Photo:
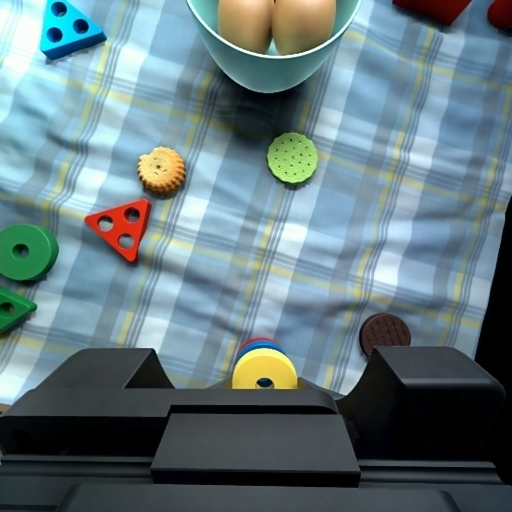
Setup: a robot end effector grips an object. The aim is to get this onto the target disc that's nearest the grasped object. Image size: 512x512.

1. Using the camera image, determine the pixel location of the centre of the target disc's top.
(262,373)
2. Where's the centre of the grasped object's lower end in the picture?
(264,378)
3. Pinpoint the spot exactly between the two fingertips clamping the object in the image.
(263,382)
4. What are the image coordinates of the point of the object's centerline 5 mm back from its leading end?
(264,383)
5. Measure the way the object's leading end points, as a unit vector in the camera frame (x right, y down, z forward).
[0.03, -0.08, 1.00]
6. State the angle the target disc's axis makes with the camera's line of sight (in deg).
28
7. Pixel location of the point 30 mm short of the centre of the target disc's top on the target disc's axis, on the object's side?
(266,397)
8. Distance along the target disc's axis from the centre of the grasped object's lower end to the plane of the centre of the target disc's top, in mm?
16.2 mm
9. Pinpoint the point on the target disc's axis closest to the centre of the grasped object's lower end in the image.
(264,385)
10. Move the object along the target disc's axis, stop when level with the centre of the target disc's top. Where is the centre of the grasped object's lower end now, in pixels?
(262,367)
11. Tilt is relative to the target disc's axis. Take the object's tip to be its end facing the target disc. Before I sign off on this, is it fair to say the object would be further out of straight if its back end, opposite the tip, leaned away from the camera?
Yes
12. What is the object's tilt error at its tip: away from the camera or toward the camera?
The tip is off by 5° toward the camera.
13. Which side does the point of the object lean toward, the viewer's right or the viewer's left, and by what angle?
The viewer's right, 5°
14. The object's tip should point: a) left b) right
a
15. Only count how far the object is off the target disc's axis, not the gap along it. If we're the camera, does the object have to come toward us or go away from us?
away from us
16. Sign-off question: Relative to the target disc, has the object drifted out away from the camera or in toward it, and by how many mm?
In toward the camera, 4.4 mm
